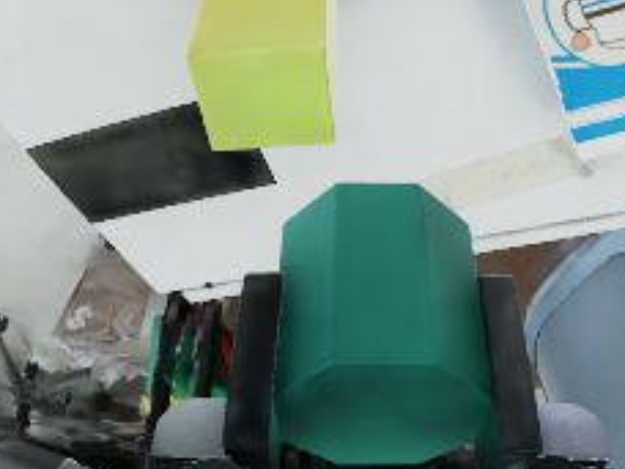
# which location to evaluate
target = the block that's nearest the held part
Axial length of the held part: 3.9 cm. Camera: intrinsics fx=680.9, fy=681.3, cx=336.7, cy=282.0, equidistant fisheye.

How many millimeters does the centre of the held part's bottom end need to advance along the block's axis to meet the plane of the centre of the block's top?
30.5 mm

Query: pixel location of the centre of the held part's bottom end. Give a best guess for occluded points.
[376, 248]

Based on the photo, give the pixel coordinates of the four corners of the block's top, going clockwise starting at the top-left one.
[182, 57], [325, 46], [336, 146], [211, 153]

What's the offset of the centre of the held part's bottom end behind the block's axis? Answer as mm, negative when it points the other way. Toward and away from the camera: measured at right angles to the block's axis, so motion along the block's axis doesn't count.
11.2

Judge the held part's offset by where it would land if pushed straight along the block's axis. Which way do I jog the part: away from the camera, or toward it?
toward

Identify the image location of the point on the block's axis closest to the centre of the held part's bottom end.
[251, 210]

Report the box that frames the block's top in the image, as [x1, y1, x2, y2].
[182, 46, 336, 153]

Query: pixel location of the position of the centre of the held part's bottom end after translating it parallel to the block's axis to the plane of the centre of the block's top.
[372, 142]

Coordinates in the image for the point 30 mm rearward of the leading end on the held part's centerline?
[380, 375]

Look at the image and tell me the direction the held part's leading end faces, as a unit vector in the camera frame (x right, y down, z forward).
[0.01, -0.78, 0.62]

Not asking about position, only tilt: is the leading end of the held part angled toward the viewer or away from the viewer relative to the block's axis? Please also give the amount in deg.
Away, 5°

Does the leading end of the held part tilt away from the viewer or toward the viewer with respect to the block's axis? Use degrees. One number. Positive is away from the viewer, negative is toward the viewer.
5

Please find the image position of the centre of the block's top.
[263, 103]
